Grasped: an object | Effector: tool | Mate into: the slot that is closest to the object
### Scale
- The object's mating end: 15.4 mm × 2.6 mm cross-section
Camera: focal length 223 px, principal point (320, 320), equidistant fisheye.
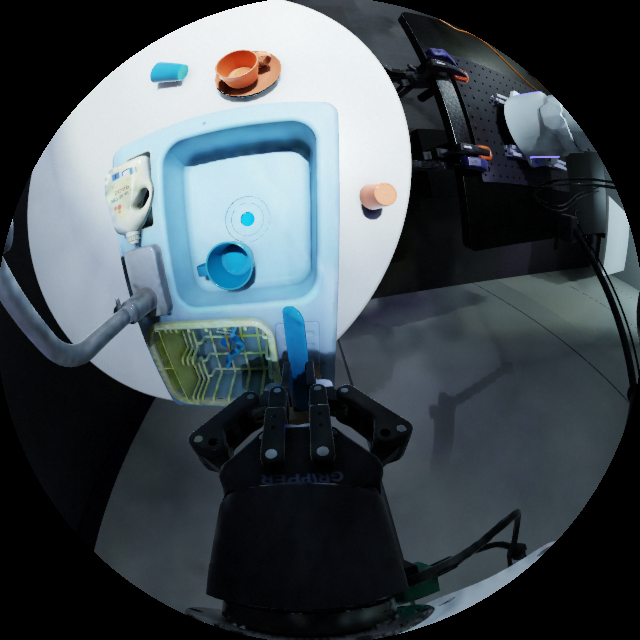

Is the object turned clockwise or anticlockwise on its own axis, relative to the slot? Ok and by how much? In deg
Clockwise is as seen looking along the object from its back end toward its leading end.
clockwise, 17 deg
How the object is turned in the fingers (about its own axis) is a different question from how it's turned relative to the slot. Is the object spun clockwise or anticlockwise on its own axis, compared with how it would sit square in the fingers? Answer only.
clockwise
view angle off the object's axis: 50 deg
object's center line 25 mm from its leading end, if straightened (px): (300, 392)
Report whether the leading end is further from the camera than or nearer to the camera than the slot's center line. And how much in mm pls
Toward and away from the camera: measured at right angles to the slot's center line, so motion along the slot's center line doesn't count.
nearer, 4.0 mm
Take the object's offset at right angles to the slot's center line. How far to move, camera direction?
4.0 mm away from the camera.
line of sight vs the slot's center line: 41 deg
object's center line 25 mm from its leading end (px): (300, 389)
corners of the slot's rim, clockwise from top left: (293, 406), (312, 405), (312, 410), (293, 411)
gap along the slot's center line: 2.8 mm
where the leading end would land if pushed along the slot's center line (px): (303, 411)
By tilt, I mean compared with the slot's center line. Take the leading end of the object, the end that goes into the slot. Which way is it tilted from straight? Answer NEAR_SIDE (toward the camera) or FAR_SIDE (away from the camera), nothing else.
NEAR_SIDE
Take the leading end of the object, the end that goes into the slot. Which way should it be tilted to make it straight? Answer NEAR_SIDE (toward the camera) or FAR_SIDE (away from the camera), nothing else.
FAR_SIDE
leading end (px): (303, 409)
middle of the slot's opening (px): (302, 408)
